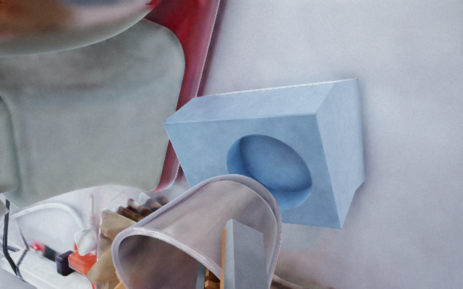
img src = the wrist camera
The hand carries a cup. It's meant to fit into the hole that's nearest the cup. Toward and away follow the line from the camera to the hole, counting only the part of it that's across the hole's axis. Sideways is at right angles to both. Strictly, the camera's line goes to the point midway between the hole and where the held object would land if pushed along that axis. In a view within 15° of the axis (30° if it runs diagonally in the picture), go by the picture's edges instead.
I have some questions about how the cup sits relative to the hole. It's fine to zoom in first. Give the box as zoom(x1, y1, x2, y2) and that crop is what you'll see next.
zoom(100, 9, 380, 289)
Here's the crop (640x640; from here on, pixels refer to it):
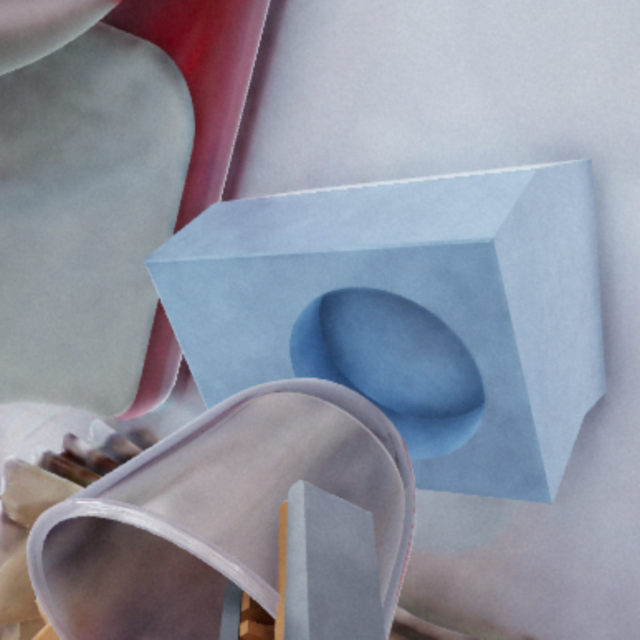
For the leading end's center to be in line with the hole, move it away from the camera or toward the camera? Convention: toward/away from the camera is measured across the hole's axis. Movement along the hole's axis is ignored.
away
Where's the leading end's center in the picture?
(334, 445)
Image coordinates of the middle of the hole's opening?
(382, 377)
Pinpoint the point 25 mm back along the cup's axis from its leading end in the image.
(281, 518)
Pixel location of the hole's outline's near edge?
(428, 310)
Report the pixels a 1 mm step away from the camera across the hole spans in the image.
2.7
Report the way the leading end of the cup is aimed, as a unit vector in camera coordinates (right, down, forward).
[0.48, -0.51, 0.72]
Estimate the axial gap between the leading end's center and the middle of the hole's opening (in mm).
33
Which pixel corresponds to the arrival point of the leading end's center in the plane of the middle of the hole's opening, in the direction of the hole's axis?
(389, 365)
